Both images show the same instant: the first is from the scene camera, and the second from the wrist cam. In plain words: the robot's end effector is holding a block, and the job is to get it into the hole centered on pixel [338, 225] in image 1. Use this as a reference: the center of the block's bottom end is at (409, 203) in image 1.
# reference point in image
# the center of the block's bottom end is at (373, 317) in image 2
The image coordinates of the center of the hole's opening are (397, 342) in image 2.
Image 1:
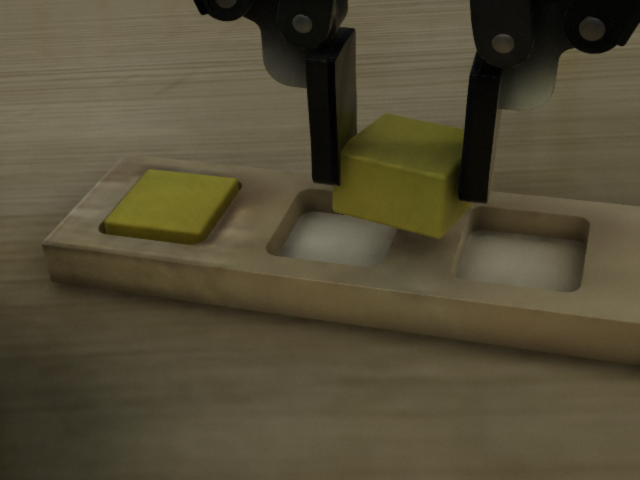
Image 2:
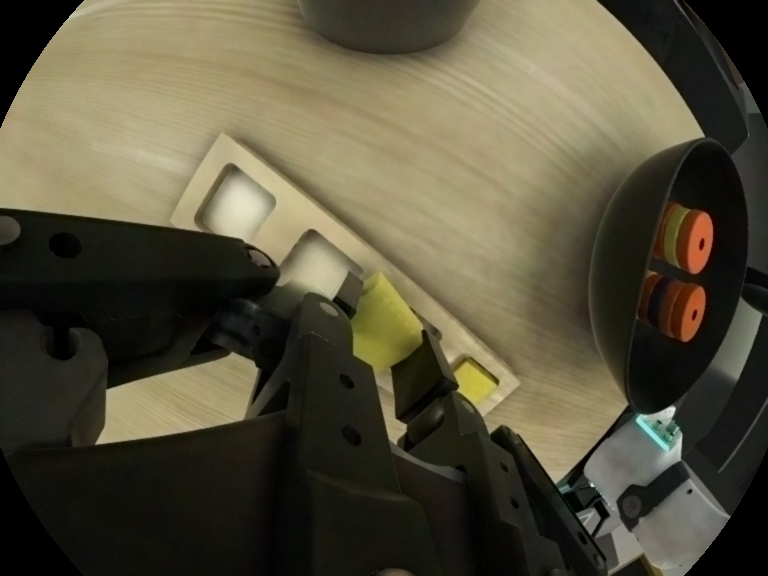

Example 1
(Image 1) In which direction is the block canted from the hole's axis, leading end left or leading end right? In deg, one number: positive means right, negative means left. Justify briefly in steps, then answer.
Leading end at (409, 203)
10 mm back along its center line: (411, 168)
If it were straight, that would be at (408, 170)
The difference has a component of 2.5 px right
At about 3.88 px/mm, that's 2.5 / 3.88 = 0.6 mm
Its rear end leans asin(0.6 / 10) = 3° that way, so its leading end points left
So: -3
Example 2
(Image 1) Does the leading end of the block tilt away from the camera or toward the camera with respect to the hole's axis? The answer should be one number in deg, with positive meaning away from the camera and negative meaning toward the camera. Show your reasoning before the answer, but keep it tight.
If it were straight, the block would be seen about 58° from end-on
It's seen about 63° from end-on
Its rear end leans 63 - 58 = 5° away from the camera, so its leading end points toward the camera
So: -5
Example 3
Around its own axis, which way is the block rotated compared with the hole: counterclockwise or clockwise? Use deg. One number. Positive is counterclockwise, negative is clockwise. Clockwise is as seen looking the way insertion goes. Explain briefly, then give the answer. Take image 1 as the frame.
Across its leading end, its midline runs from (357, 190) to (463, 216)
Matched to the hole, that would run from (353, 195) to (467, 211)
So it's rolled about 12° clockwise
So: -12
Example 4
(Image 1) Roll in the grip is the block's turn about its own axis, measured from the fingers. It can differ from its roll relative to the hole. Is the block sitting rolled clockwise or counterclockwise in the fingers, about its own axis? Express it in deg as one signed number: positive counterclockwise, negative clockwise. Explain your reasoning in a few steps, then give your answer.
Across its leading end, its midline runs from (357, 190) to (463, 216)
Square in the fingers, that would run from (352, 195) to (467, 210)
So it's rolled about 14° clockwise
So: -14
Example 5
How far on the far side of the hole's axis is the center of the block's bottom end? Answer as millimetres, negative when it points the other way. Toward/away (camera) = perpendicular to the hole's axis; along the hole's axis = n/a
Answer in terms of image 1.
-13.2
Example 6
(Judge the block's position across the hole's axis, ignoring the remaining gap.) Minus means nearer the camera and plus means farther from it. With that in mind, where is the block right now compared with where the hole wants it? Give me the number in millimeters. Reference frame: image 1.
-13.2 mm
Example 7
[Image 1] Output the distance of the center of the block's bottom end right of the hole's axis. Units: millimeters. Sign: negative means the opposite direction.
19.5
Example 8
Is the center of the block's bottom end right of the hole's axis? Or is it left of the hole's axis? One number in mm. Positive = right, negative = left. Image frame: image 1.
19.5
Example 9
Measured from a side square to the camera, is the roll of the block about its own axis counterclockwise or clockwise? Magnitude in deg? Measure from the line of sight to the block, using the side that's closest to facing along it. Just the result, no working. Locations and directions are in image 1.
23 degrees clockwise
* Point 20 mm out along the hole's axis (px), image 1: (335, 163)
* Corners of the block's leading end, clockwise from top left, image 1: (330, 212), (381, 169), (484, 193), (440, 241)
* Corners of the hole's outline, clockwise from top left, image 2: (396, 295), (445, 335), (398, 381), (348, 347)
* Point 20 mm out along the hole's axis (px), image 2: (401, 363)
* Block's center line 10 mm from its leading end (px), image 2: (371, 329)
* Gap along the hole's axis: 14.7 mm
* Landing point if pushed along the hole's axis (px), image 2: (373, 304)
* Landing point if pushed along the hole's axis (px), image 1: (409, 249)
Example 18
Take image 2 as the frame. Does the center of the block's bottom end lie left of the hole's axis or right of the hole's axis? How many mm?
9.7 mm left
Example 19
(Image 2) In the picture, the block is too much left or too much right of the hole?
Too much left
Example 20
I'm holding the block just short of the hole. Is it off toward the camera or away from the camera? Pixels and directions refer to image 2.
It's off toward the camera.
